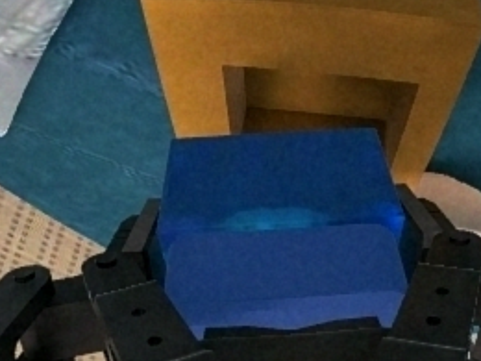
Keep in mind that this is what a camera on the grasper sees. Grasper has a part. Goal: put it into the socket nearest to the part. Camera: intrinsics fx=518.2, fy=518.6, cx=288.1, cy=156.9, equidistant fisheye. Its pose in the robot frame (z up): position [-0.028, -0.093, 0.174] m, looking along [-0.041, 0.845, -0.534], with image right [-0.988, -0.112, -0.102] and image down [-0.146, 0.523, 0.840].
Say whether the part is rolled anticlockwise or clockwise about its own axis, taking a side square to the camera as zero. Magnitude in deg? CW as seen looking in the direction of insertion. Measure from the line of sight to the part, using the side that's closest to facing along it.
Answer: clockwise, 1°

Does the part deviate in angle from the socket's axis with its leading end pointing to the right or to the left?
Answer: left

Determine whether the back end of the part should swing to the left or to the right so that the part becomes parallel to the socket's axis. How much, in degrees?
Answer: left, 9°

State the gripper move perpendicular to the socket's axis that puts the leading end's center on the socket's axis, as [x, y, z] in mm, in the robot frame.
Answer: [-11.0, 4.2, 0.0]

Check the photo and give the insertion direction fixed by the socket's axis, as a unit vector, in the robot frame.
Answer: [0.00, 0.00, -1.00]

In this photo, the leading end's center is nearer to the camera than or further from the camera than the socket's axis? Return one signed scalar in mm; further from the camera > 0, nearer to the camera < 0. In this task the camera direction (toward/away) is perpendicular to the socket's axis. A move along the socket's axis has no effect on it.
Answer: -4.9

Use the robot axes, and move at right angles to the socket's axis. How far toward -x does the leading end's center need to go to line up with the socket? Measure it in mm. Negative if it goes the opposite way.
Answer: 11.0

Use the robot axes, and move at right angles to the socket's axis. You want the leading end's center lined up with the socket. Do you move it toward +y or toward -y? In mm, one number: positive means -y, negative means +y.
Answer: -4.2

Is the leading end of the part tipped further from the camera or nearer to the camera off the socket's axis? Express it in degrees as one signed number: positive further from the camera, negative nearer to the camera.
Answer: 19

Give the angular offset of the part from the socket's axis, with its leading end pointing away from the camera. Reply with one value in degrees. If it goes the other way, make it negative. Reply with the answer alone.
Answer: 19

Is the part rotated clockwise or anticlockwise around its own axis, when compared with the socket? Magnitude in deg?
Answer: anticlockwise, 2°

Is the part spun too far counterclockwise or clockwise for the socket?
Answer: Counterclockwise
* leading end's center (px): (276, 207)
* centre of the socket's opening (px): (315, 131)
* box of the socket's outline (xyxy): [221, 64, 420, 183]
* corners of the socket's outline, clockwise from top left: (221, 64), (420, 83), (385, 183), (234, 168)
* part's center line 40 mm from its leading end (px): (284, 306)
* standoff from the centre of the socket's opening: 36.4 mm
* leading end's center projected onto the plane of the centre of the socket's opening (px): (287, 120)
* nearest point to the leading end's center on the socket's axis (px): (307, 217)
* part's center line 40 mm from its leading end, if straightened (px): (262, 323)
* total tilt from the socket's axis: 21°
